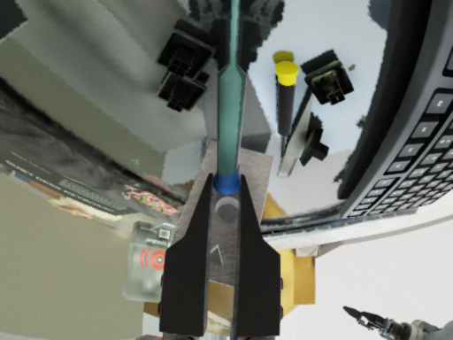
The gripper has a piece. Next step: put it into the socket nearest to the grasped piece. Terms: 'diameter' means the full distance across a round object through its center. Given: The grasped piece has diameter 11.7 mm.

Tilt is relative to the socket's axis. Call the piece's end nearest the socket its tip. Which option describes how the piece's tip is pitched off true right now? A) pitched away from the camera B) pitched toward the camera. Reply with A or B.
B
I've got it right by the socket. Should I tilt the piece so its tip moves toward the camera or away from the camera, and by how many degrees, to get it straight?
Tip away from the camera, 14°
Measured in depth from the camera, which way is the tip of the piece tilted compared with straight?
Toward the camera
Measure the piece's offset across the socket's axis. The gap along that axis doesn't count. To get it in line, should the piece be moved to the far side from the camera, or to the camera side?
To the camera side, 4.4 mm.
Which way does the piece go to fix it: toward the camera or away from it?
Toward the camera, 4.4 mm.
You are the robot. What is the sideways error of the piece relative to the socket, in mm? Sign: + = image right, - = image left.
-1.7 mm
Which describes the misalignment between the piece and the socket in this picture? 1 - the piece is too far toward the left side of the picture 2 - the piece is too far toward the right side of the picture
1
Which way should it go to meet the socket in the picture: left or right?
Right
